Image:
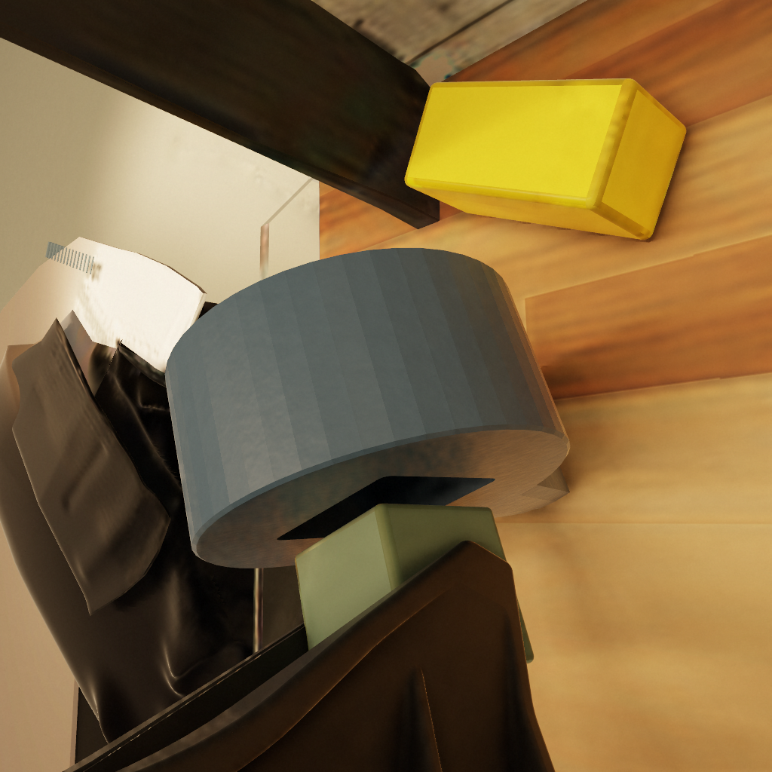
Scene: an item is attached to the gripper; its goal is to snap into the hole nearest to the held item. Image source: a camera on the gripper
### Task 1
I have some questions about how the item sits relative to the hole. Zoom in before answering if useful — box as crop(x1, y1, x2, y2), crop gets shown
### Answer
crop(180, 350, 560, 730)
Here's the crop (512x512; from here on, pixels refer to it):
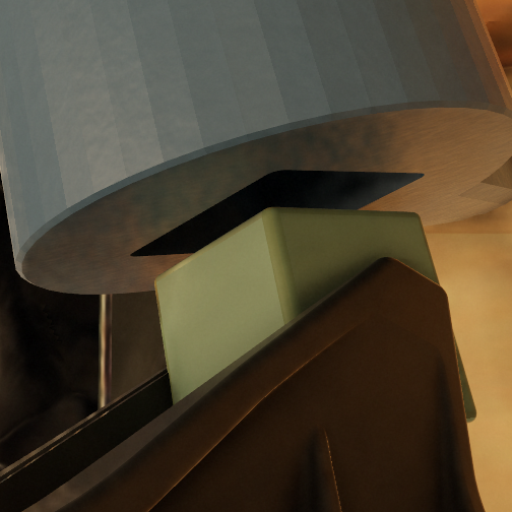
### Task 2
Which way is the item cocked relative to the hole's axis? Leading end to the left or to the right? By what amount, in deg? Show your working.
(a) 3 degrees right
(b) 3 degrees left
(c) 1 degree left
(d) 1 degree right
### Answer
Leading end at (285, 243)
10 mm back along its center line: (300, 310)
If it were straight, that would be at (303, 310)
The difference has a component of 3.5 px to the left
At about 6.98 px/mm, that's 3.5 / 6.98 = 0.5 mm
Its rear end leans asin(0.5 / 10) = 3° that way, so its leading end points to the right
Answer: a
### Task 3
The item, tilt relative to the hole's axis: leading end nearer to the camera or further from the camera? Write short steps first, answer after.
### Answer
Leading end at (285, 243)
10 mm back along its center line: (300, 310)
If it were straight, that would be at (303, 310)
The difference has a component of 0.5 px nearer to the camera
At about 1.0 px/mm, that's 0.5 / 1.0 = 0.5 mm
Its rear end leans asin(0.5 / 10) = 3° that way, so its leading end points further from the camera
Answer: further
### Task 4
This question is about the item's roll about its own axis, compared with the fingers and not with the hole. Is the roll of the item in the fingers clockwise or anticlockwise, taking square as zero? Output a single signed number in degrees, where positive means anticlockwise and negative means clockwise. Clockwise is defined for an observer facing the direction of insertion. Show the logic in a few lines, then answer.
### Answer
Across its leading end, its midline runs from (203, 243) to (356, 243)
Square in the fingers, that would run from (207, 241) to (352, 245)
So it's rolled about 4° anticlockwise
Answer: 4
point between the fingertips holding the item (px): (327, 309)
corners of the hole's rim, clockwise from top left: (124, 257), (275, 169), (430, 173), (281, 248)
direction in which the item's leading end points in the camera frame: [-0.21, -0.87, 0.44]
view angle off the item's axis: 75 degrees
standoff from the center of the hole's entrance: 3.9 mm
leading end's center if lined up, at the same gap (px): (285, 240)
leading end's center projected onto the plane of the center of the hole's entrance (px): (278, 218)
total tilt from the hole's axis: 4 degrees
